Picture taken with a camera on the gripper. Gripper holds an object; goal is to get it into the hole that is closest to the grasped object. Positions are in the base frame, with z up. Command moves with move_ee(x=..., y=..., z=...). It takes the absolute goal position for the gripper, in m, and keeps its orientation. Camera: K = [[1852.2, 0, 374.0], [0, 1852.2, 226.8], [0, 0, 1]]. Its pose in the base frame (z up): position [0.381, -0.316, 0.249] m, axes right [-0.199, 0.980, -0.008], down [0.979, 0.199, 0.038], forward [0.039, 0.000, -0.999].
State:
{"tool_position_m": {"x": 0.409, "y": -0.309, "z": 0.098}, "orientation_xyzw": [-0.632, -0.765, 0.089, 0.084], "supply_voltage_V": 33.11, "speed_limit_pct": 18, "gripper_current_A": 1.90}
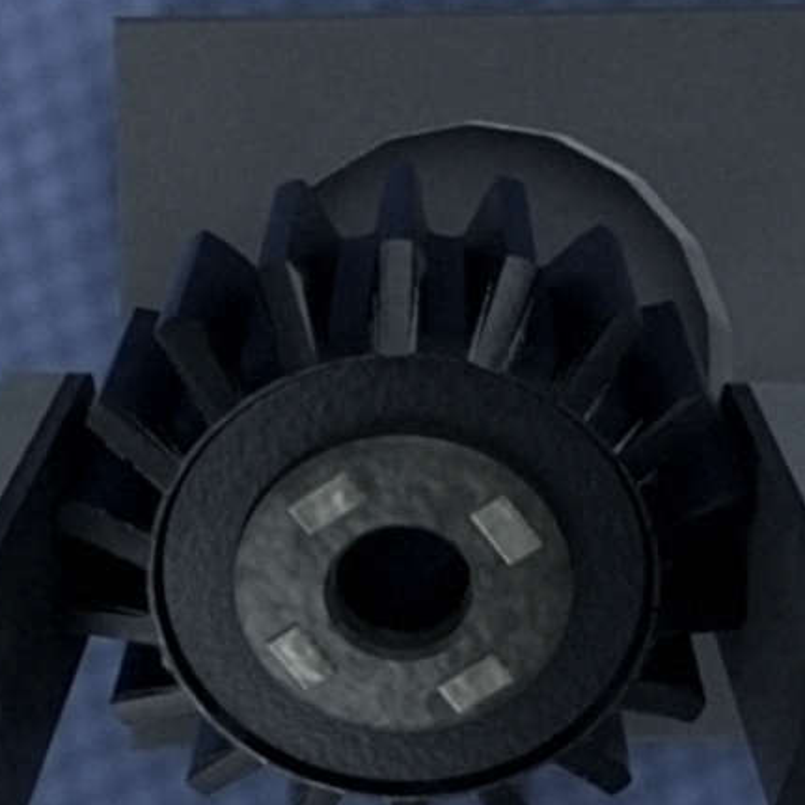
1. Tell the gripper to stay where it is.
move_ee(x=0.409, y=-0.309, z=0.098)
